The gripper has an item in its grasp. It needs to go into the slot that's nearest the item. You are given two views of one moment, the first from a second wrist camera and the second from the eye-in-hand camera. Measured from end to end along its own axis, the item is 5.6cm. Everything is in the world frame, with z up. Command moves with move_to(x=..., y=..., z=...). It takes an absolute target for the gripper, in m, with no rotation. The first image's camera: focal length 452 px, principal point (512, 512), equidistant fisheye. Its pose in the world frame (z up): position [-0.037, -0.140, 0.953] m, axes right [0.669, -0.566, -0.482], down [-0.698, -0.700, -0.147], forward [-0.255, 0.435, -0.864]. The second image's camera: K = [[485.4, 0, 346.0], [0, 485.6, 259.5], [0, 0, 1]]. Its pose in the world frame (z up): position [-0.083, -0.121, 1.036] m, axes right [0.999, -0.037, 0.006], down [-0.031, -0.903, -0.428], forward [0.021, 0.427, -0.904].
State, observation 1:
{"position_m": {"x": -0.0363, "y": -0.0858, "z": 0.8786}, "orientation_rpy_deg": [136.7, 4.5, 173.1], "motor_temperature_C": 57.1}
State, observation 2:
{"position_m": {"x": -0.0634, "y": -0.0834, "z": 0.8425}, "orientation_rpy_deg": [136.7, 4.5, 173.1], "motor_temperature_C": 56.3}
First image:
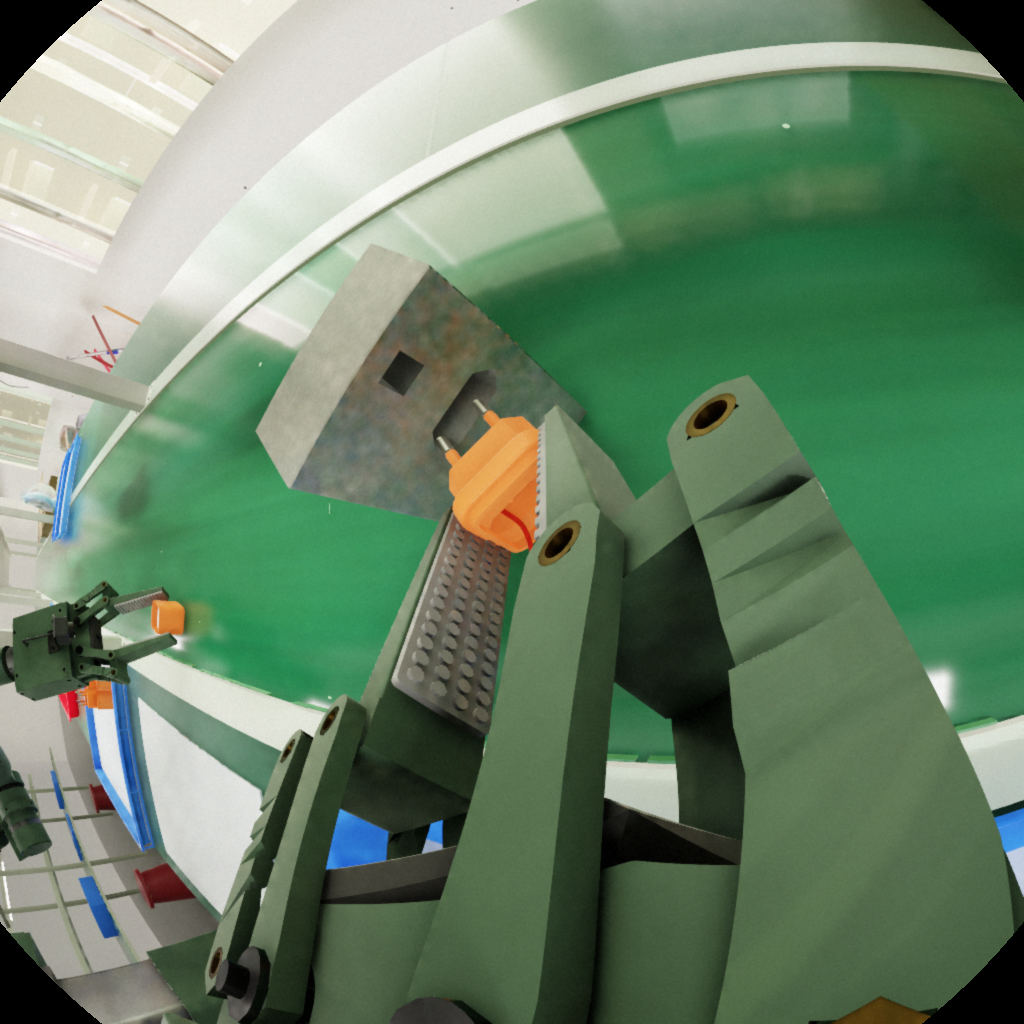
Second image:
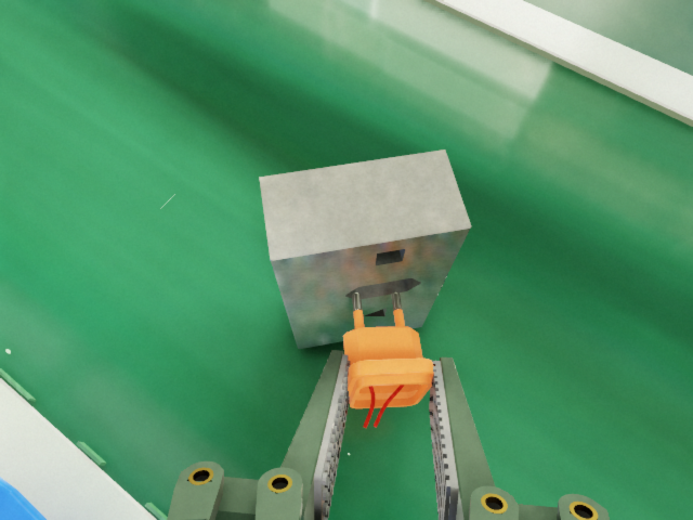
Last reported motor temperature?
56.3 C
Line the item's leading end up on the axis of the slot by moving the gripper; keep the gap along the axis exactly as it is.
move_to(x=-0.0592, y=-0.0828, z=0.8396)
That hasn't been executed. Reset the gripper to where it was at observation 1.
move_to(x=-0.0363, y=-0.0858, z=0.8786)
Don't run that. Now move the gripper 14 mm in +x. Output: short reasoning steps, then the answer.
Now at {"x": -0.0634, "y": -0.0834, "z": 0.8425}
Move by {"x": 0.0140, "y": 0.0000, "z": 0.0000}
x: -0.0634 + 0.0140 = -0.0494
y: -0.0834 + 0.0000 = -0.0834
z: 0.8425 + 0.0000 = 0.8425
So: move_to(x=-0.0494, y=-0.0834, z=0.8425)
